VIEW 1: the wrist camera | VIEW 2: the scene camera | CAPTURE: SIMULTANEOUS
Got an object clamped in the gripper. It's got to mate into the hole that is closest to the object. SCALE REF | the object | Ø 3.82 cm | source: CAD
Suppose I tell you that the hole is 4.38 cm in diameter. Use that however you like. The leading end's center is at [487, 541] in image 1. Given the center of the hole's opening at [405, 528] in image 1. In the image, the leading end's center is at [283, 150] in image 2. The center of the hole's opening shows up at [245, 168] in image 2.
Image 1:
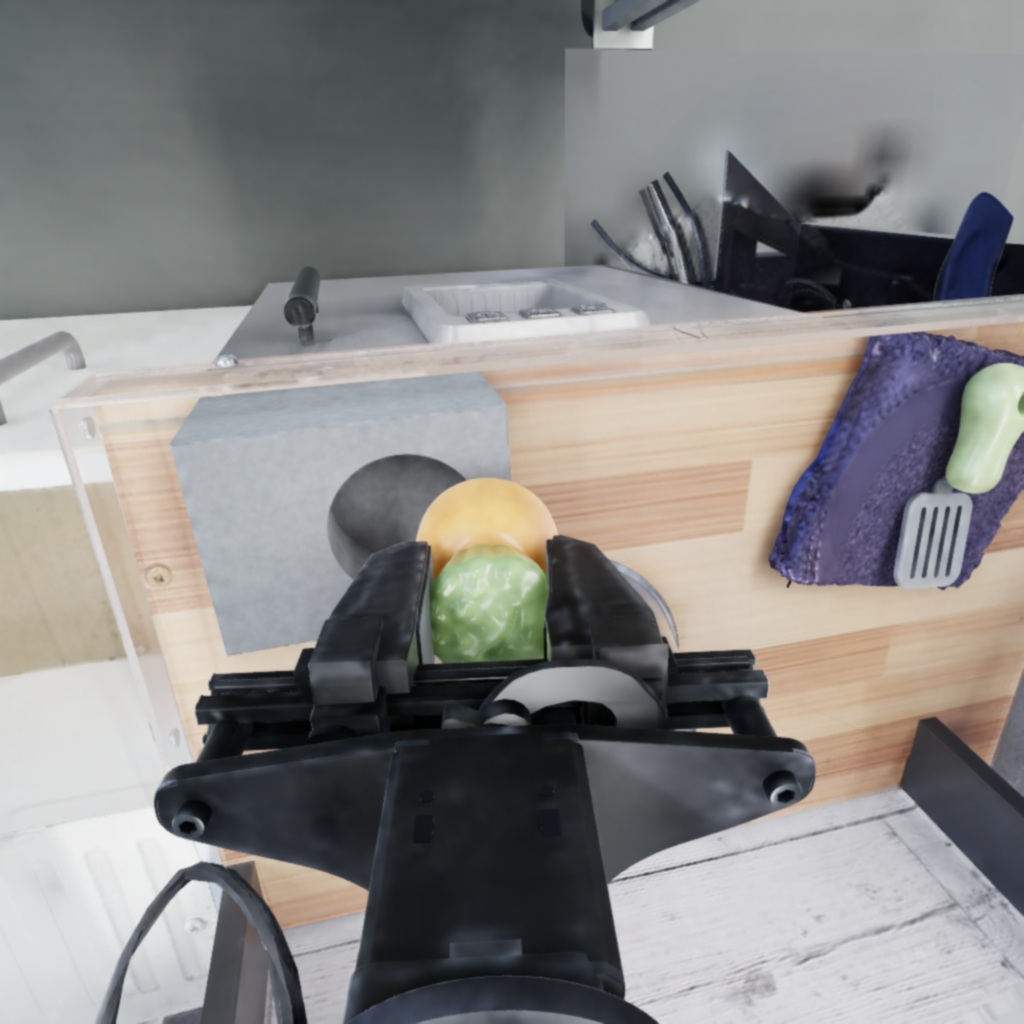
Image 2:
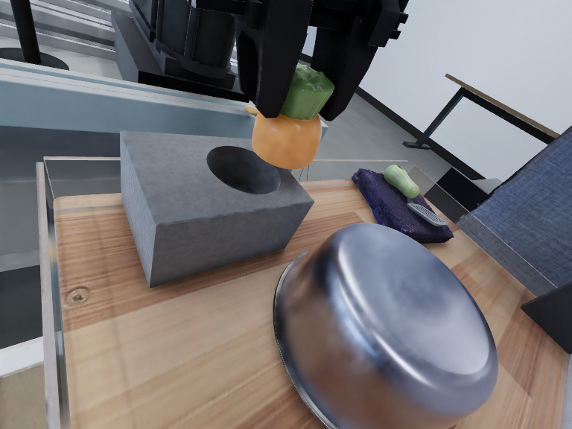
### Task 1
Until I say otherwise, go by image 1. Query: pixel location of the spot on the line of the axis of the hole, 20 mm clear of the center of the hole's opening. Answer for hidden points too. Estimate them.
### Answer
[413, 560]
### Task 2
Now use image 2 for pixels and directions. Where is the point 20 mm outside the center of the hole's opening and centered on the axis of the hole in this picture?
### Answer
[256, 137]
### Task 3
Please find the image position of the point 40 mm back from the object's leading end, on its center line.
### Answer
[301, 79]
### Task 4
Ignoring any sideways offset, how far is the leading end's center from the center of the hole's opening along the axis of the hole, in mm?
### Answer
13.5 mm
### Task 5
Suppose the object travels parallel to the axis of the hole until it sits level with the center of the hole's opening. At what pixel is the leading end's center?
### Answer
[274, 168]
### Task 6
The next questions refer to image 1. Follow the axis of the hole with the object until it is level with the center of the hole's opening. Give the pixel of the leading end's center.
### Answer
[478, 520]
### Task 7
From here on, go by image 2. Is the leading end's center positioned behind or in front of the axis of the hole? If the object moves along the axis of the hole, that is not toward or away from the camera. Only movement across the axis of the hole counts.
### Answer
behind
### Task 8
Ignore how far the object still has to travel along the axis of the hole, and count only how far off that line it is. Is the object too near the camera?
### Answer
No
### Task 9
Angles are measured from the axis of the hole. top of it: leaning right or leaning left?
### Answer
left
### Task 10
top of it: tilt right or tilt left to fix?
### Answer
right
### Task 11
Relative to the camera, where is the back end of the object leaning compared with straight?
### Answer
Toward the camera
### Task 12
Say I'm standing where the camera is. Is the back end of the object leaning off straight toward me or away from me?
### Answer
Toward
